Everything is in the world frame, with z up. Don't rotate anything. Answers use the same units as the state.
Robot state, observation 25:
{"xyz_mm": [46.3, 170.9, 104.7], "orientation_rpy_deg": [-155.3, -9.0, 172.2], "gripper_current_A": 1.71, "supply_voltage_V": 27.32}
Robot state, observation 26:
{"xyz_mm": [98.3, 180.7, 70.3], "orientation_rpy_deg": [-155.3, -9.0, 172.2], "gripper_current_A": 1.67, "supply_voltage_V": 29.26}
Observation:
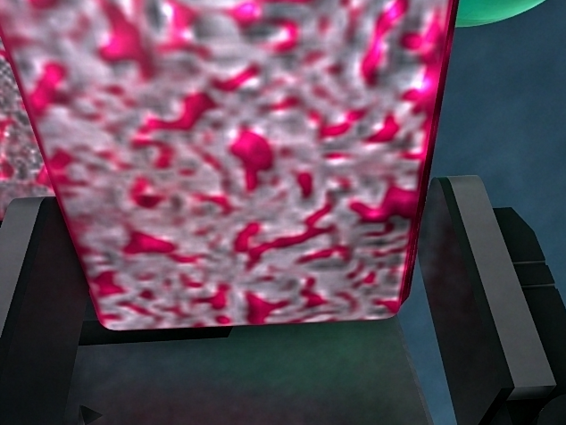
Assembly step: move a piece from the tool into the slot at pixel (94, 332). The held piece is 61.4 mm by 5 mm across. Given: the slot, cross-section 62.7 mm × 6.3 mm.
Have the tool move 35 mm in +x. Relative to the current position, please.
[35.0, 0.0, 0.0]
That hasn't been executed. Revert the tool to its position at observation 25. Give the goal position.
[46.3, 170.9, 104.7]
